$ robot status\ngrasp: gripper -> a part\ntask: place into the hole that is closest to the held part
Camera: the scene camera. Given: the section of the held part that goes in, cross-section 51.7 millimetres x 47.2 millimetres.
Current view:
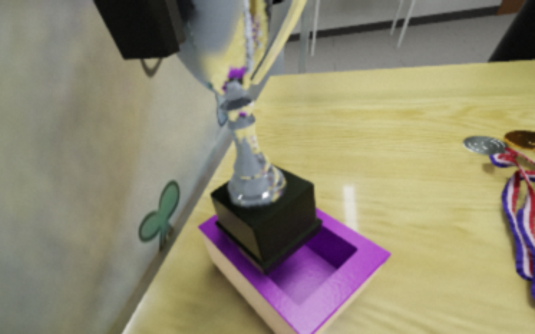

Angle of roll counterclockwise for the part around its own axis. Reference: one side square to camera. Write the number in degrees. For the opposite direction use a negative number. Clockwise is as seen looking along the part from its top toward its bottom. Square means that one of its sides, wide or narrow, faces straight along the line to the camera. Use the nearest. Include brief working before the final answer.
Across its bottom, its midline runs from [238, 250] to [291, 209]
Square to the camera, that would run from [231, 235] to [302, 222]
So it's rolled about 34° counterclockwise
Answer: 34
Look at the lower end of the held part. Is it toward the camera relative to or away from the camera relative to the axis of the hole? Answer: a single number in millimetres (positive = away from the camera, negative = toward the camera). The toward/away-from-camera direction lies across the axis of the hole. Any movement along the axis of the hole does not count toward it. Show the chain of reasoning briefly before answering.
Bottom at [266, 229], hole at [292, 245]
Gap along the axis ≈ 5.4 mm
Pushed straight in, it lands at [266, 234]
Its miss has a component of 10.8 px away from the camera
Scale that way ≈ 1.24 px/mm
Offset = 10.8 / 1.24 = 8.7 mm
Answer: 8.7
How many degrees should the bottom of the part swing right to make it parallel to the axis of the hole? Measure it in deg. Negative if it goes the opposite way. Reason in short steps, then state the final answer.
Bottom at [266, 229]
50 mm back along its center line: [254, 164]
If it were straight, that would be at [262, 166]
The difference has a component of 8.9 px left
At about 2.05 px/mm, that's 8.9 / 2.05 = 4.3 mm
Its top leans asin(4.3 / 50) = 5° that way, so its bottom points right
Answer: -5
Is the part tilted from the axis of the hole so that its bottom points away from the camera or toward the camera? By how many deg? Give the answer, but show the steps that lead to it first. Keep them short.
If it were straight, the part would be seen about 38° from end-on
It's seen about 41° from end-on
Its top leans 41 - 38 = 3° away from the camera, so its bottom points toward the camera
Answer: Toward, 3 degrees
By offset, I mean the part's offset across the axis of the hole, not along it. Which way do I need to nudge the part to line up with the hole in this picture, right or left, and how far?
Right, 16.9 mm
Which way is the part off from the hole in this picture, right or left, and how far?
Left, 16.9 mm
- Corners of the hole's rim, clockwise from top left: [233, 242], [287, 202], [359, 249], [298, 306]
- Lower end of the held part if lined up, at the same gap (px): [292, 241]
